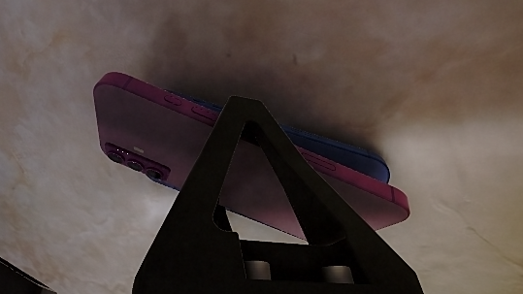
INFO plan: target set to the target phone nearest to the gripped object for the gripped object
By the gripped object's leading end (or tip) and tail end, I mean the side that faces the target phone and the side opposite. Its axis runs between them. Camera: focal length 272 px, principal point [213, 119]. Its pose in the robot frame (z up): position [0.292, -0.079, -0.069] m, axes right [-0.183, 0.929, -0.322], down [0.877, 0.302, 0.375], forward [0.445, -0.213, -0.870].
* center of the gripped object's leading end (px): [236, 167]
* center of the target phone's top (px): [245, 172]
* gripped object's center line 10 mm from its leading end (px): [231, 183]
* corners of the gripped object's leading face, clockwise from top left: [100, 61], [422, 197], [325, 235], [107, 146]
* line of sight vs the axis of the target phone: 36°
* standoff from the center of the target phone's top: 24.7 mm
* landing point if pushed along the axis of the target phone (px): [246, 145]
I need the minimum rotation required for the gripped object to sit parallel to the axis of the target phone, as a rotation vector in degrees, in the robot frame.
[5, -25, 0]
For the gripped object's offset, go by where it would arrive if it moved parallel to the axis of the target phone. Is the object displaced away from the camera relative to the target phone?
No
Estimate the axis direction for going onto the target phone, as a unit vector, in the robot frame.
[0.00, 0.00, -1.00]
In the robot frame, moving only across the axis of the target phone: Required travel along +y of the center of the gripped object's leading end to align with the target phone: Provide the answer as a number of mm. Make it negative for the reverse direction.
3.9
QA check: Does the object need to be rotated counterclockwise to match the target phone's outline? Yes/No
Yes
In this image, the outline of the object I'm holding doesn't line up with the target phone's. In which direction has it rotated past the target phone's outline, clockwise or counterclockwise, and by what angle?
Clockwise, 13°.
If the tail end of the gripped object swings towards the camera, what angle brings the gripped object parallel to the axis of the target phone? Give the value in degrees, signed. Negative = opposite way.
24
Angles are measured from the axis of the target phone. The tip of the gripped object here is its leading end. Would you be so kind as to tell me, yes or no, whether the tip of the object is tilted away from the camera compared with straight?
No
